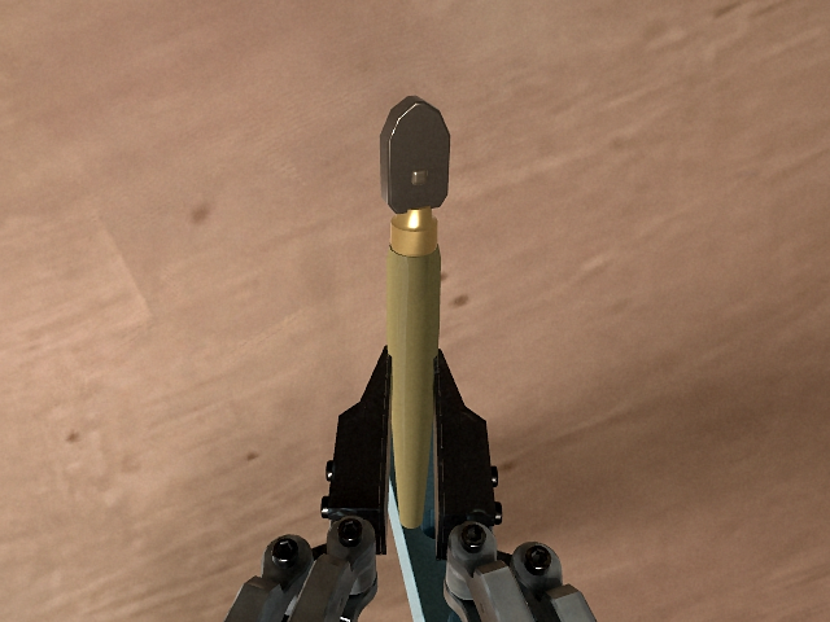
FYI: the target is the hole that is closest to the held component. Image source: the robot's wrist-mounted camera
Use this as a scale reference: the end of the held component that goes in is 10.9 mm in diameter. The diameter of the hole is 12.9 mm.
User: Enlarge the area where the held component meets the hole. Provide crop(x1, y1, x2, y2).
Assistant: crop(330, 410, 480, 560)
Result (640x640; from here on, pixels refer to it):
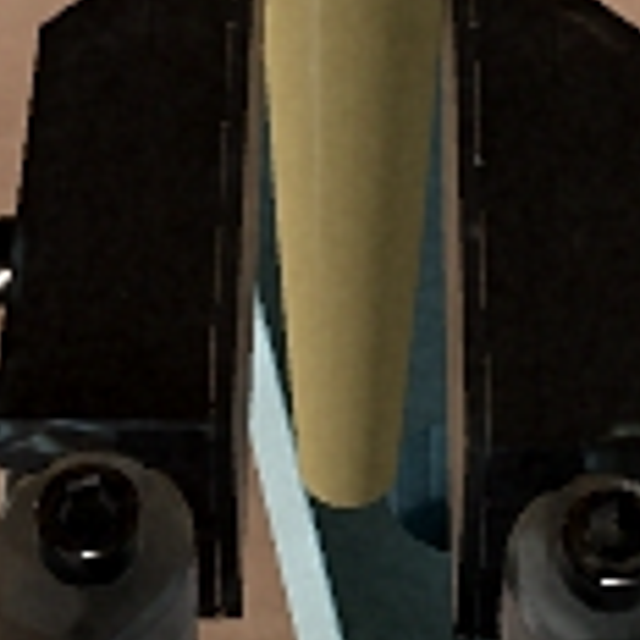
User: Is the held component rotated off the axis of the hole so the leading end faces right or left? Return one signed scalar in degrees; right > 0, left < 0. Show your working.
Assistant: Leading end at (347, 464)
50 mm back along its center line: (352, 50)
If it were straight, that would be at (341, 84)
The difference has a component of 9.8 px right
At about 13.37 px/mm, that's 9.8 / 13.37 = 0.7 mm
Its back end leans asin(0.7 / 50) = 1° that way, so its leading end points left
Final answer: -1
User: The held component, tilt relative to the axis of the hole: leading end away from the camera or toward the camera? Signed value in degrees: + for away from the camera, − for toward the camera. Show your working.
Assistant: Leading end at (347, 464)
50 mm back along its center line: (352, 50)
If it were straight, that would be at (341, 84)
The difference has a component of 35.4 px away from the camera
At about 10.35 px/mm, that's 35.4 / 10.35 = 3.4 mm
Its back end leans asin(3.4 / 50) = 4° that way, so its leading end points toward the camera
Final answer: -4
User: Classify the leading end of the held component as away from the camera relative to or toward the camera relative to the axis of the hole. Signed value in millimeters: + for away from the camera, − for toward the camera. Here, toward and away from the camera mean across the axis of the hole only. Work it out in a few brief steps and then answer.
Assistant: Leading end at (347, 464), hole at (459, 485)
Gap along the axis ≈ 6.1 mm
Pushed straight in, it lands at (348, 503)
Its miss has a component of 19.7 px toward the camera
Scale that way ≈ 10.24 px/mm
Offset = 19.7 / 10.24 = 1.9 mm
Final answer: -1.9
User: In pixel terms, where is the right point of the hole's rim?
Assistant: (533, 486)
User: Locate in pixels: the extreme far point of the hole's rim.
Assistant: (458, 420)
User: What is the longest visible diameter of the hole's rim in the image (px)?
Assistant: 147 px
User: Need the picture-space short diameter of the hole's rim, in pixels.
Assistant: 131 px
